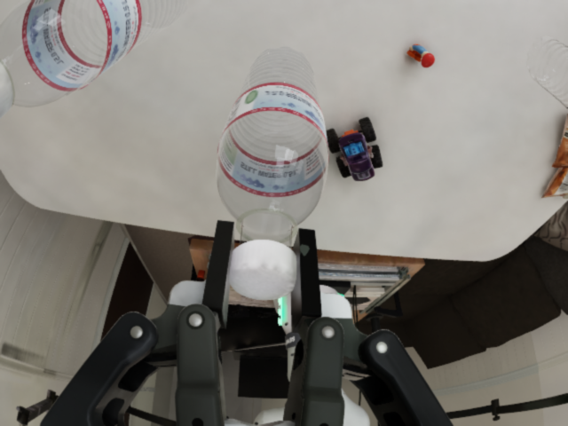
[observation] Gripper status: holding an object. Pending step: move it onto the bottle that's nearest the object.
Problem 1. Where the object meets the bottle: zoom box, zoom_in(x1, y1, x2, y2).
zoom_in(190, 200, 310, 320)
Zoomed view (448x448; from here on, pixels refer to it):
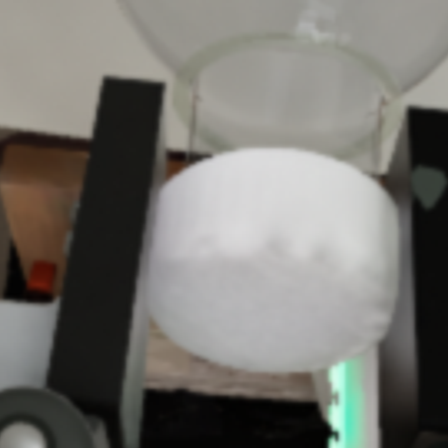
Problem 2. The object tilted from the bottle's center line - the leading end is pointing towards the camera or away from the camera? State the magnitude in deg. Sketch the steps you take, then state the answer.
Leading end at [275, 229]
10 mm back along its center line: [272, 302]
If it were straight, that would be at [270, 310]
The difference has a component of 6.3 px towards the camera
At about 3.65 px/mm, that's 6.3 / 3.65 = 1.7 mm
Its tail end leans asin(1.7 / 10) = 10° that way, so its leading end points away from the camera
Answer: Away, 10°
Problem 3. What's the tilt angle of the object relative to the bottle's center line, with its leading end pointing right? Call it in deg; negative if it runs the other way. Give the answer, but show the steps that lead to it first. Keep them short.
Leading end at [275, 229]
10 mm back along its center line: [272, 302]
If it were straight, that would be at [270, 310]
The difference has a component of 1.5 px right
At about 9.36 px/mm, that's 1.5 / 9.36 = 0.2 mm
Its tail end leans asin(0.2 / 10) = 1° that way, so its leading end points left
Answer: -1
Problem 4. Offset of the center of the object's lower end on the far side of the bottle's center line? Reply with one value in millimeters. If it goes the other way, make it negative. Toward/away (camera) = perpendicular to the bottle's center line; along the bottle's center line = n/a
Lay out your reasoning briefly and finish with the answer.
Leading end at [275, 229], bottle at [281, 179]
Gap along the axis ≈ 5.8 mm
Pushed straight on, it lands at [278, 185]
Its miss has a component of 6.8 px away from the camera
Scale that way ≈ 4.38 px/mm
Offset = 6.8 / 4.38 = 1.6 mm
Answer: 1.6
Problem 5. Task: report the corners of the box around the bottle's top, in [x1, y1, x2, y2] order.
[184, 124, 379, 225]
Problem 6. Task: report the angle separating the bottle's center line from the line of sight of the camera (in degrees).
59°
